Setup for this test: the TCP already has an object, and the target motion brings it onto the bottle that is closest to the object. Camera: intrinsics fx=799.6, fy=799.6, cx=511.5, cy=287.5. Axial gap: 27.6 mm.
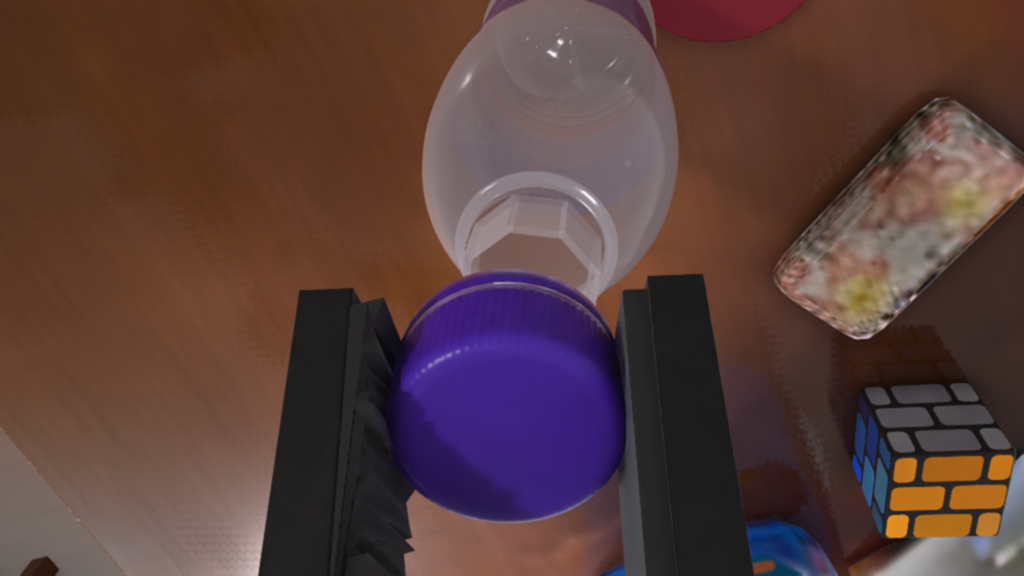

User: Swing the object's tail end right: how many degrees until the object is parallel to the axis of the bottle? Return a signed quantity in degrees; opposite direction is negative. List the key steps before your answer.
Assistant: Leading end at (508, 362)
10 mm back along its center line: (507, 407)
If it were straight, that would be at (500, 406)
The difference has a component of 7.1 px right
At about 7.85 px/mm, that's 7.1 / 7.85 = 0.9 mm
Its tail end leans asin(0.9 / 10) = 5° that way, so its leading end points left
Final answer: -5

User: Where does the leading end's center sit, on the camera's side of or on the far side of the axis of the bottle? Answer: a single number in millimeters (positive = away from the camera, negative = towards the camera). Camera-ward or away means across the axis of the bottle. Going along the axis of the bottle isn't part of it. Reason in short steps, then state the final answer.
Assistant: Leading end at (508, 362), bottle at (529, 288)
Gap along the axis ≈ 27.6 mm
Pushed straight on, it lands at (524, 269)
Its miss has a component of 18.9 px towards the camera
Scale that way ≈ 5.17 px/mm
Offset = 18.9 / 5.17 = 3.7 mm
Final answer: -3.7
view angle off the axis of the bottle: 30 deg
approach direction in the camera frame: [0.10, -0.49, 0.87]
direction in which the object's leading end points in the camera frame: [0.00, -0.50, 0.87]
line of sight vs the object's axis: 35 deg
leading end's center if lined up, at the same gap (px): (514, 384)
